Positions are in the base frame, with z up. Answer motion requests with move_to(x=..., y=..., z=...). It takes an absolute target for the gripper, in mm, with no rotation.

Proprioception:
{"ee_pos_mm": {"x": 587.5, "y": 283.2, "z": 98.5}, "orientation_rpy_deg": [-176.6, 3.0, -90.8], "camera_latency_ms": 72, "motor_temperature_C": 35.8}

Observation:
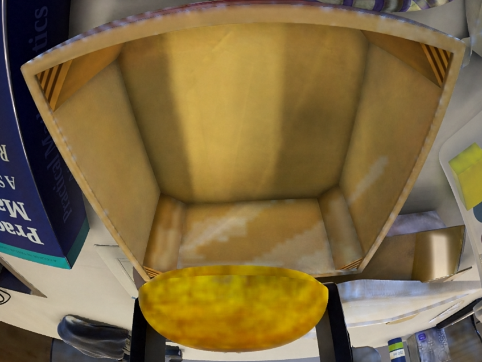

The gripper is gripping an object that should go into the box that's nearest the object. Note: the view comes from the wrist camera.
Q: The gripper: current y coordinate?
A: 283.2 mm
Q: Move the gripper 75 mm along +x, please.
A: move_to(x=662.5, y=283.2, z=98.5)
